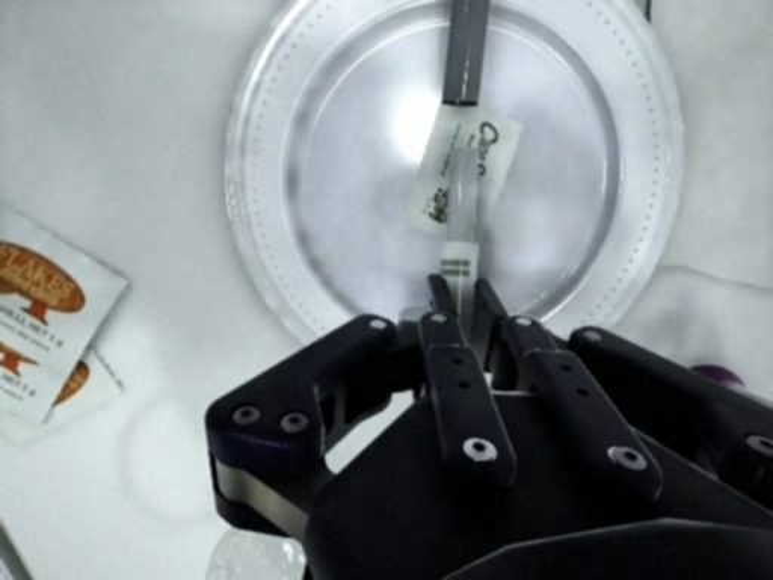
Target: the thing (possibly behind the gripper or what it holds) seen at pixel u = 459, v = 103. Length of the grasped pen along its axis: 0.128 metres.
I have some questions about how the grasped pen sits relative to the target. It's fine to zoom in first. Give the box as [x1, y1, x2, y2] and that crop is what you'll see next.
[380, 70, 570, 260]
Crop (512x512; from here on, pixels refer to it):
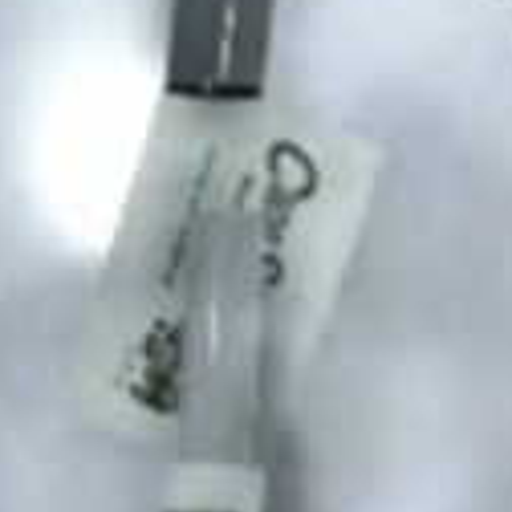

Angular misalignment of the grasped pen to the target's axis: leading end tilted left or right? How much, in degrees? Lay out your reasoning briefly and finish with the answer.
Leading end at (226, 219)
30 mm back along its center line: (215, 426)
If it were straight, that would be at (202, 426)
The difference has a component of 12.0 px right
At about 6.77 px/mm, that's 12.0 / 6.77 = 1.8 mm
Its tail end leans asin(1.8 / 30) = 3° that way, so its leading end points left
Answer: 3° left

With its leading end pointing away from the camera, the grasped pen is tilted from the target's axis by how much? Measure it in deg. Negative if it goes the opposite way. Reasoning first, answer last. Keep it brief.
If it were straight, the grasped pen would be seen about 87° from end-on
It's seen about 72° from end-on
Its tail end leans 87 - 72 = 15° toward the camera, so its leading end points away from the camera
Answer: +15

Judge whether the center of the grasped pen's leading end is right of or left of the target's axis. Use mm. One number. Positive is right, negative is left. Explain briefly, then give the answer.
Leading end at (226, 219), target at (213, 91)
Gap along the axis ≈ 17.7 mm
Pushed straight in, it lands at (241, 88)
Its miss has a component of 26.9 px right
Scale that way ≈ 7.07 px/mm
Offset = 26.9 / 7.07 = 3.8 mm
Answer: +3.8
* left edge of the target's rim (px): (165, 88)
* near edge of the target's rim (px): (214, 83)
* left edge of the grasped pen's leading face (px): (188, 219)
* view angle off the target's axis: 82°
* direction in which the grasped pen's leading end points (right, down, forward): [0.05, -1.00, -0.02]
